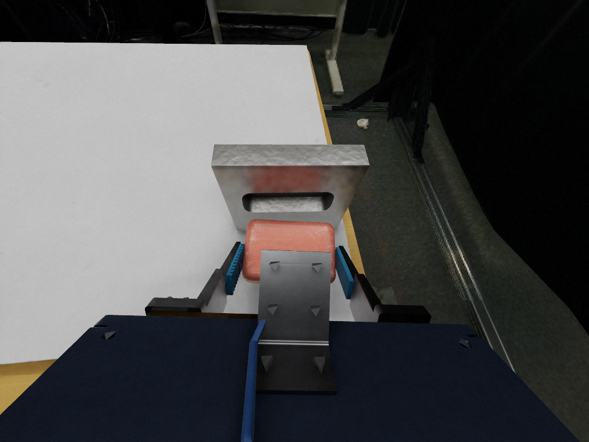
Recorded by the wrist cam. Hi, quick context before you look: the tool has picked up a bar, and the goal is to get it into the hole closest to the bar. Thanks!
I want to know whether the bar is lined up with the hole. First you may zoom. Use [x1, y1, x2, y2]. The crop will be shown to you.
[210, 140, 360, 290]
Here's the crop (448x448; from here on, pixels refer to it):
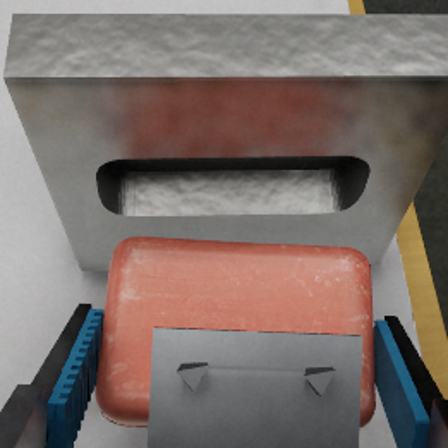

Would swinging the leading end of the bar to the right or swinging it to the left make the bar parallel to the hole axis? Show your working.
Leading end at (240, 249)
20 mm back along its center line: (238, 311)
If it were straight, that would be at (243, 309)
The difference has a component of 5.8 px to the left
At about 3.33 px/mm, that's 5.8 / 3.33 = 1.7 mm
Its rear end leans asin(1.7 / 20) = 5° that way, so its leading end points to the right
Answer: left

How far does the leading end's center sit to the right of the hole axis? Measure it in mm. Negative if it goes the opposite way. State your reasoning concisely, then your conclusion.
Leading end at (240, 249), hole at (233, 188)
Gap along the axis ≈ 14.9 mm
Pushed straight in, it lands at (238, 208)
Its miss has a component of 4.5 px to the right
Scale that way ≈ 3.18 px/mm
Offset = 4.5 / 3.18 = 1.4 mm
Answer: 1.4

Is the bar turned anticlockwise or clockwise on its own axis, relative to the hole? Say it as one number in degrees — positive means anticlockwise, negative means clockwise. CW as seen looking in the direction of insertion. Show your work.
Across its leading end, its midline runs from (125, 243) to (355, 255)
Matched to the hole, that would run from (125, 243) to (355, 255)
So it's rolled about 0°
Answer: 0

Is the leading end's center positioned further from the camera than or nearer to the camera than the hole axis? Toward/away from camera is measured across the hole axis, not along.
further

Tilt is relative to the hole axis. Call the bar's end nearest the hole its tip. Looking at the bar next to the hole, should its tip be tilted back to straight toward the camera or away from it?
Its tip should be tilted back away from the camera.

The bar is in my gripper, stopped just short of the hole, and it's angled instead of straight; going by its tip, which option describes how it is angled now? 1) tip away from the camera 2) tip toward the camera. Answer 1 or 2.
2

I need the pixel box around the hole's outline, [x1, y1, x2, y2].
[97, 155, 369, 216]
